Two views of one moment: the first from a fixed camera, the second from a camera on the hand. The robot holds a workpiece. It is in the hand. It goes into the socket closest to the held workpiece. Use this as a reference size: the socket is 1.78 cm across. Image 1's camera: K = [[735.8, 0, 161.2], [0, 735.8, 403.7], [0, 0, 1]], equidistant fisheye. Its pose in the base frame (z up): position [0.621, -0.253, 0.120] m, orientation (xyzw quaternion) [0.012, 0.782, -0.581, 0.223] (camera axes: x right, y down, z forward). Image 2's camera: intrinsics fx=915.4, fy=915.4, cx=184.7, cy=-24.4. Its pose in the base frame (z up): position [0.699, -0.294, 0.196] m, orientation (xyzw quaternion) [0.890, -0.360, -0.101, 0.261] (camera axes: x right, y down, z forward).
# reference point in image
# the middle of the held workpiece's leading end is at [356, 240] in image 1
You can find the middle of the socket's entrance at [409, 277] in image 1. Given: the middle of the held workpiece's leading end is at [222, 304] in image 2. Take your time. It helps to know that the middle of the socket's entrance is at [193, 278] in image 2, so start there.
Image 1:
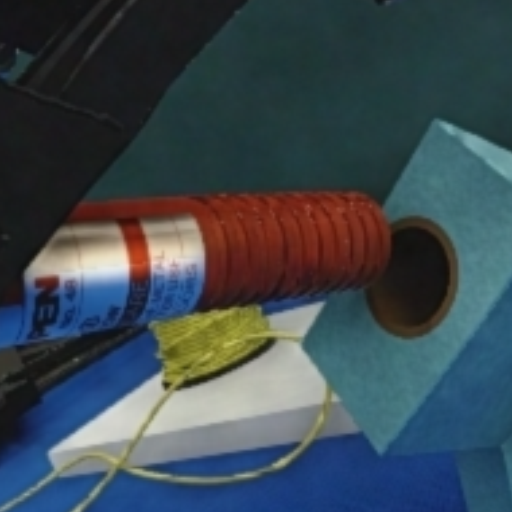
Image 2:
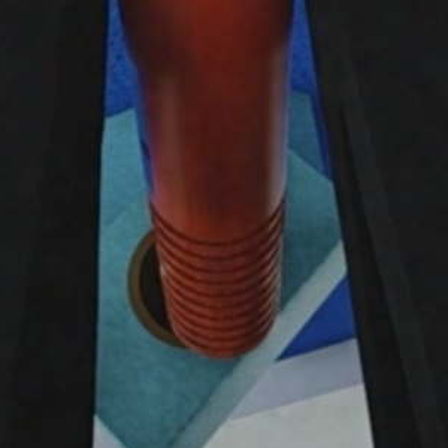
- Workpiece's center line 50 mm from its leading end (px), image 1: [100, 265]
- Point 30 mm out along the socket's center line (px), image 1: [281, 255]
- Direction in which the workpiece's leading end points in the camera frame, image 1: [0.83, -0.20, 0.52]
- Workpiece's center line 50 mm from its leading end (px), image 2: [212, 110]
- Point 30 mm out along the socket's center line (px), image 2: [183, 220]
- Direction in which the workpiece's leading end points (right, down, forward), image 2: [0.05, 0.69, 0.72]
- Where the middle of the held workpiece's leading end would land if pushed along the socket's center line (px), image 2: [223, 316]
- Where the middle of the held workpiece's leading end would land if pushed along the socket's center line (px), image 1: [388, 246]

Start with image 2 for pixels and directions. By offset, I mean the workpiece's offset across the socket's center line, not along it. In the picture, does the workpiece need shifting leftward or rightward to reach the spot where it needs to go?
It needs shifting leftward.

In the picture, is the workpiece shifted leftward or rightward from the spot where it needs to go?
It's shifted rightward.

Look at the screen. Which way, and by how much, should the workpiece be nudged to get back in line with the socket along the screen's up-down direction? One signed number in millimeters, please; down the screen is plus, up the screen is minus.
-6.0 mm

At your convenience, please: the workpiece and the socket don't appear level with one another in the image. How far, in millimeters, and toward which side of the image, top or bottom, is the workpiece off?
Toward the bottom, 6.0 mm

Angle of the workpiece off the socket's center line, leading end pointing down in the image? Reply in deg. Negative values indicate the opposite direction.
11
